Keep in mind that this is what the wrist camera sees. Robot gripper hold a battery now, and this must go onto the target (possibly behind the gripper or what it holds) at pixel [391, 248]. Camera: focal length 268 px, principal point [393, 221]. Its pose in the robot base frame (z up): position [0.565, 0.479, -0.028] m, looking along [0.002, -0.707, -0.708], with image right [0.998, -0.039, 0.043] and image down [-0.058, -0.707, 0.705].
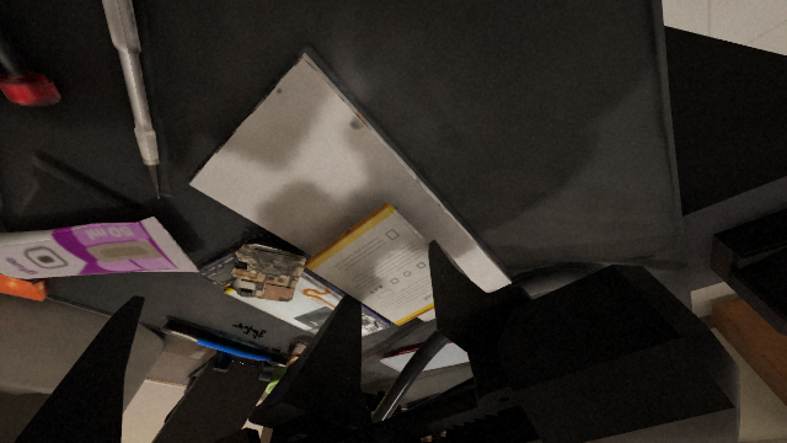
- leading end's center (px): [393, 273]
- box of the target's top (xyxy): [196, 72, 509, 318]
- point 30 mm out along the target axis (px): [393, 287]
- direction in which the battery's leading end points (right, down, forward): [-0.06, -0.61, 0.79]
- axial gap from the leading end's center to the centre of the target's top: 20.2 mm
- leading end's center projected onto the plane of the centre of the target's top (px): [392, 248]
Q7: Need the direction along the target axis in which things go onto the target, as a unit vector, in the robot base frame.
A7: [0.00, 0.00, -1.00]
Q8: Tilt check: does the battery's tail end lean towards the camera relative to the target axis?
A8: yes
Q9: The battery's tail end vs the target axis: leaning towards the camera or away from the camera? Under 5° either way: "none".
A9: towards
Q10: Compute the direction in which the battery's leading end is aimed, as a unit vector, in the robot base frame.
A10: [-0.02, -0.13, -0.99]
